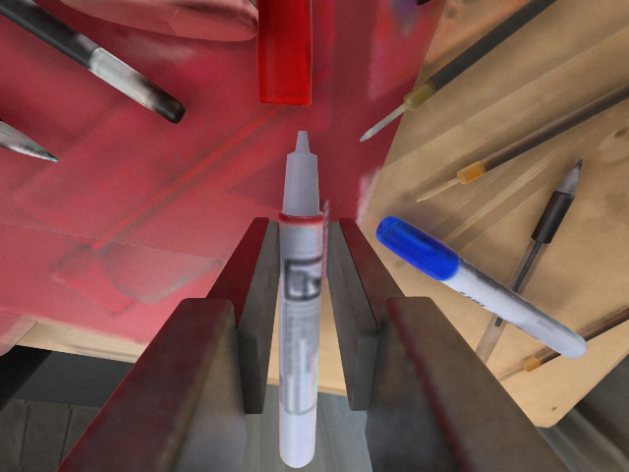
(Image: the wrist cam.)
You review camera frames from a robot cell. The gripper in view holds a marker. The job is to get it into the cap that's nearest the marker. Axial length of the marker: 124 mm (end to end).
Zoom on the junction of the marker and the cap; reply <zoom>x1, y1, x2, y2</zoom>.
<zoom>240, 70, 400, 230</zoom>
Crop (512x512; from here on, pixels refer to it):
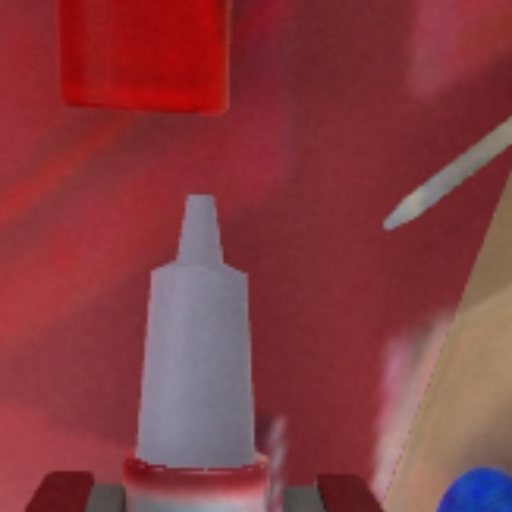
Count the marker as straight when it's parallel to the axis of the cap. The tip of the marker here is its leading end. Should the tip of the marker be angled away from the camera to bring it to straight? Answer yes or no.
no
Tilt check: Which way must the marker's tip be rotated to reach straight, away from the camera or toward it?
The tip must be rotated 9° toward the camera.
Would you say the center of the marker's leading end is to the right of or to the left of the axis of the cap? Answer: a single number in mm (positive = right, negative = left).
5.5
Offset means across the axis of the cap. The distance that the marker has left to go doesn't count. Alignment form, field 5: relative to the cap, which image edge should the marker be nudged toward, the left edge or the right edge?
Left edge
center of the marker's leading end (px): (201, 195)
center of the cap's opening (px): (144, 110)
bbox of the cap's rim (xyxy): [72, 106, 214, 114]
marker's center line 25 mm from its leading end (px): (193, 462)
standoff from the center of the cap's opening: 6.8 mm
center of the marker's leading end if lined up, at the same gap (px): (143, 185)
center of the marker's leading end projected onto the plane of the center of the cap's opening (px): (203, 114)
